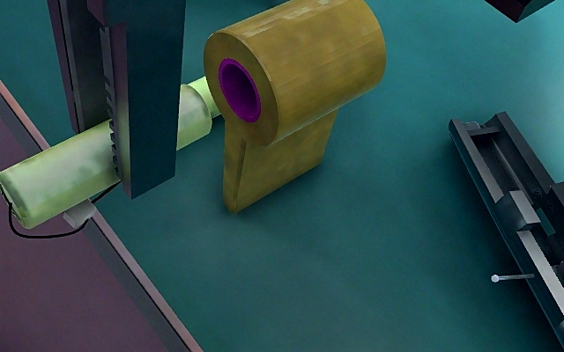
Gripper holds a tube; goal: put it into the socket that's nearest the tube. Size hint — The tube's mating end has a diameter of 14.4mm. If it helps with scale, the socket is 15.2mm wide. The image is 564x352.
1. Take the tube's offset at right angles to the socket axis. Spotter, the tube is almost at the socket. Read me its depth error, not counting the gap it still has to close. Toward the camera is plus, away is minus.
-4.9 mm

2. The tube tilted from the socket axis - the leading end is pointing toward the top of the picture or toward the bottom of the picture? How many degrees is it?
Up, 1°

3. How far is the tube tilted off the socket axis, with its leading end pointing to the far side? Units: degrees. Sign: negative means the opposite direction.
-1

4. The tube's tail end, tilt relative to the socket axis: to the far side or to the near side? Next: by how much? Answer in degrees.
Far side, 1°

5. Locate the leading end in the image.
(198, 107)

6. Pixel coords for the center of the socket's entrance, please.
(239, 91)

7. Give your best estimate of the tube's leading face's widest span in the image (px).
56 px

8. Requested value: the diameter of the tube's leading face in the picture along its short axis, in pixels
22 px

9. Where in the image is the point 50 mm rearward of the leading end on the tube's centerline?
(17, 199)

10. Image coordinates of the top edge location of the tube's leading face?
(185, 82)

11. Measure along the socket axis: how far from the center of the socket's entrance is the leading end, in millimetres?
10.5 mm

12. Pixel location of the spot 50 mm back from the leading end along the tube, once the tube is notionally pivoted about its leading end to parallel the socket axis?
(15, 195)

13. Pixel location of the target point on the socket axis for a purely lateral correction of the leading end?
(206, 106)

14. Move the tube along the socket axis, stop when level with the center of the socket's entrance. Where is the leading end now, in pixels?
(230, 92)
